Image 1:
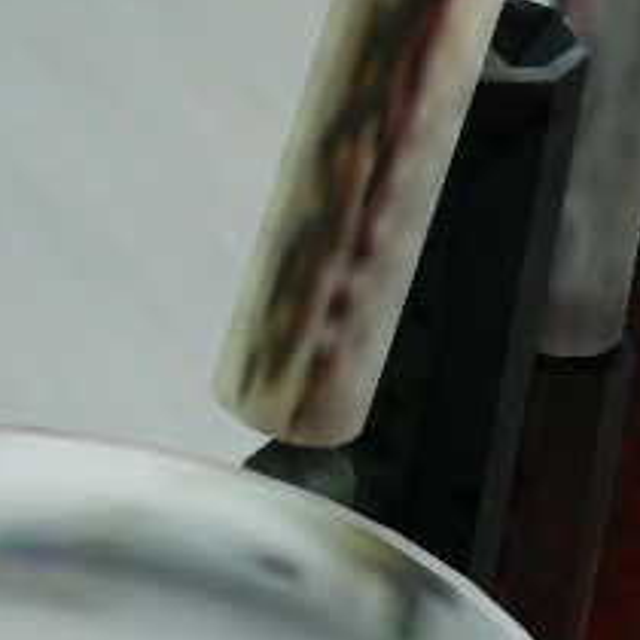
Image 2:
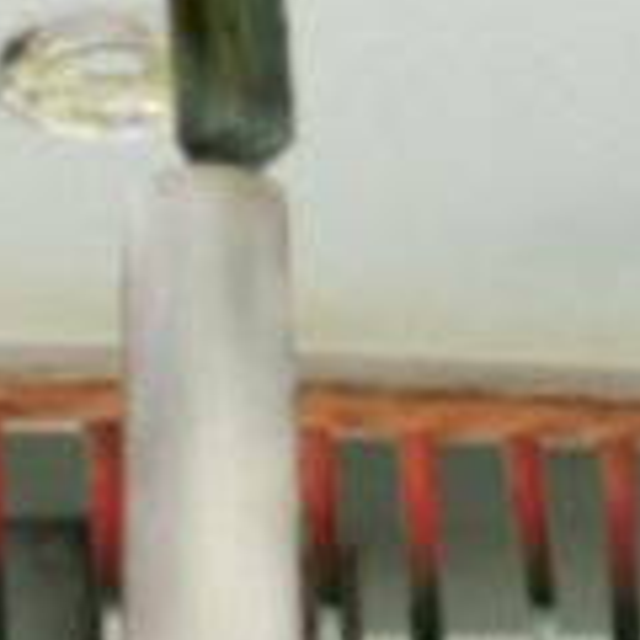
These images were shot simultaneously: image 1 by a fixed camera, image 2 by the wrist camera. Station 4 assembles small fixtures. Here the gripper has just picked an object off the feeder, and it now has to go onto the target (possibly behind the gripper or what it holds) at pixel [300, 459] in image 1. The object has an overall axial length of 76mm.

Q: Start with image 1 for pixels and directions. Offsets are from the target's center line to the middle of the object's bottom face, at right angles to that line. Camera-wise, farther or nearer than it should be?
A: Farther

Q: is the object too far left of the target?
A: yes

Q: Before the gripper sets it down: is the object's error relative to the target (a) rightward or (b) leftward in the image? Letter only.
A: b

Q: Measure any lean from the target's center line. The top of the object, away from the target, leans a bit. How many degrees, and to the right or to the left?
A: 8° to the right

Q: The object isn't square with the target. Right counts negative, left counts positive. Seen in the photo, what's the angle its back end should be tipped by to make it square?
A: 8°

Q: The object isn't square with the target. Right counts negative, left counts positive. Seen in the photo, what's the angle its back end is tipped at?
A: -8°
